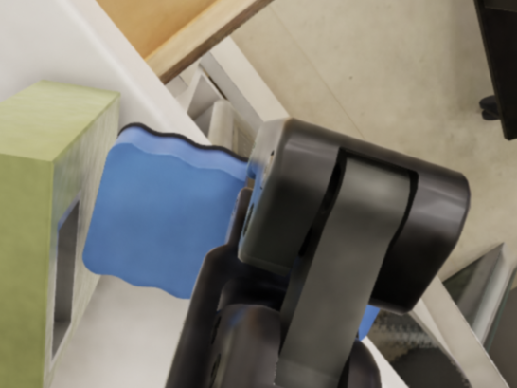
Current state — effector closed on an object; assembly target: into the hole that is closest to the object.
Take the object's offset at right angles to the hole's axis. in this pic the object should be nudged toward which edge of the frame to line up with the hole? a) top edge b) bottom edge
b
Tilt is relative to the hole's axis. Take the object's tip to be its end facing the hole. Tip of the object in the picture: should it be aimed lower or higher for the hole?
lower
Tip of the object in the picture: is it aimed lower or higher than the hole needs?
higher
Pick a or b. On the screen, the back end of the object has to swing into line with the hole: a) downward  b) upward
b
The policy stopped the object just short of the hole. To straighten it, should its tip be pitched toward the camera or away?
Its tip should be pitched away from the camera.
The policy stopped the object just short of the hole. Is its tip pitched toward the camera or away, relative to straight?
Its tip is pitched toward the camera.
